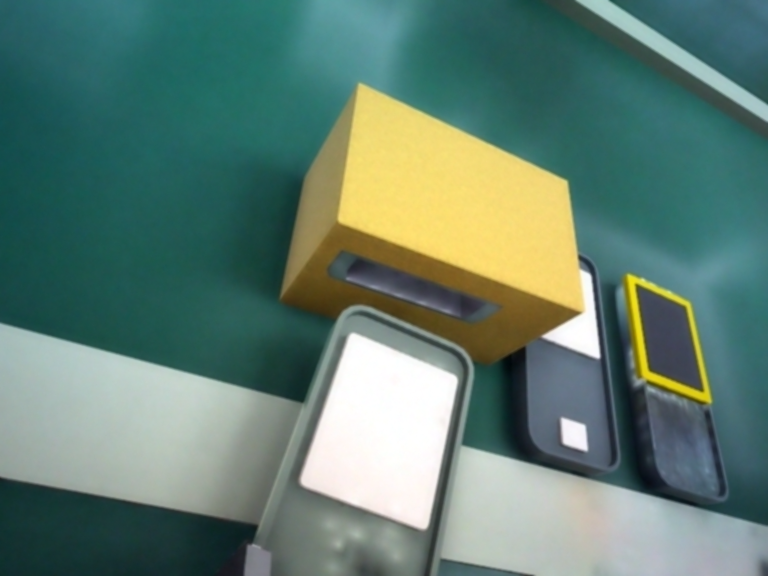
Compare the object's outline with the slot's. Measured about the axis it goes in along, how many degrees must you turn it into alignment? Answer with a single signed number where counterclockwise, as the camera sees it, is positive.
-6 degrees
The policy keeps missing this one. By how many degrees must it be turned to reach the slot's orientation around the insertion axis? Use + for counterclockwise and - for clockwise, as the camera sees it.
-6°
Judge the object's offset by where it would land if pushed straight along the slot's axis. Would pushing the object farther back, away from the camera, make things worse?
Yes
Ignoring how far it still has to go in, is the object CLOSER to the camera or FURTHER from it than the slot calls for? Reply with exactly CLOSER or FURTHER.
FURTHER
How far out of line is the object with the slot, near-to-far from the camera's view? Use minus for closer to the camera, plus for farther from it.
+3.5 mm
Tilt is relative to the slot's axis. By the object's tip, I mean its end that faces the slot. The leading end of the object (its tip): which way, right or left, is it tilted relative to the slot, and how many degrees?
Right, 10°
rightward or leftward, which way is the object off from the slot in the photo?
leftward
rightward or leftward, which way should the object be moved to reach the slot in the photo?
rightward
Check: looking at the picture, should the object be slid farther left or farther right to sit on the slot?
Farther right
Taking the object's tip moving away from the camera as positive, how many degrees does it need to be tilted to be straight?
-2°
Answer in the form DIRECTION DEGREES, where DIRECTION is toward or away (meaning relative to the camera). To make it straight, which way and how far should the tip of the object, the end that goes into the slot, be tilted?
toward 2
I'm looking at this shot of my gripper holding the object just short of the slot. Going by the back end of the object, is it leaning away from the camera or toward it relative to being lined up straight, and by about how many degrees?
Toward the camera, 2°
